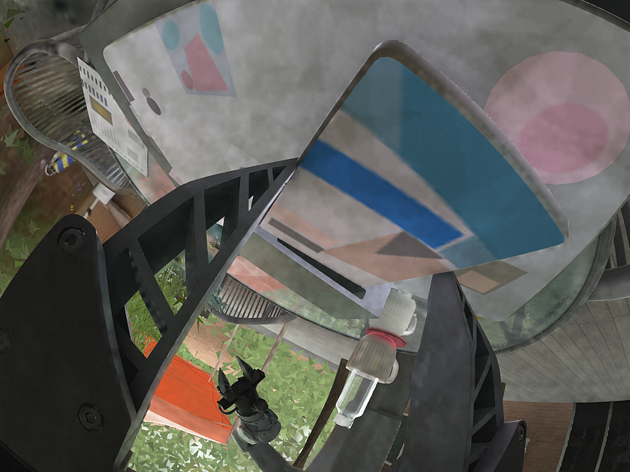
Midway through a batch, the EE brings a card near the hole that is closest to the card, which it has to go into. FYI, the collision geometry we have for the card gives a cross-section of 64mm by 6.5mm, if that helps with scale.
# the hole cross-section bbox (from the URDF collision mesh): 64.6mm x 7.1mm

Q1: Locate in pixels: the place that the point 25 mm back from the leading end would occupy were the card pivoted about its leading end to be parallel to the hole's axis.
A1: [339, 241]
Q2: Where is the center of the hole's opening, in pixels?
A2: [324, 267]
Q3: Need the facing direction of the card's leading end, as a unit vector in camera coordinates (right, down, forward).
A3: [-0.36, 0.24, 0.90]
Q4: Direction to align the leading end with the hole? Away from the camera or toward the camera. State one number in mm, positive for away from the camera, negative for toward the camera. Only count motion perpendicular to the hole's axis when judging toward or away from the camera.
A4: 12.8
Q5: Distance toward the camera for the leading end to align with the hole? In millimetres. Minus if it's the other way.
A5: -12.8
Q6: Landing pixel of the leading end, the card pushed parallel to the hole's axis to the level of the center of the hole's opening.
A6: [300, 260]
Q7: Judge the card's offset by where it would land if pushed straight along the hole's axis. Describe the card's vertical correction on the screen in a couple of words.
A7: Move it down
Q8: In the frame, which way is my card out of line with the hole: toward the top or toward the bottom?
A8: top
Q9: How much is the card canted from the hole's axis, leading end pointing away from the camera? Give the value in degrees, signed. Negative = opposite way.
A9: 5
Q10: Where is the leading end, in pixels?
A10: [314, 253]
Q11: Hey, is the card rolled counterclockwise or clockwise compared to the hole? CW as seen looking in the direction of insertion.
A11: counterclockwise
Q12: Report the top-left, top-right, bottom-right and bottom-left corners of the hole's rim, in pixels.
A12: [282, 230], [366, 290], [362, 300], [276, 240]
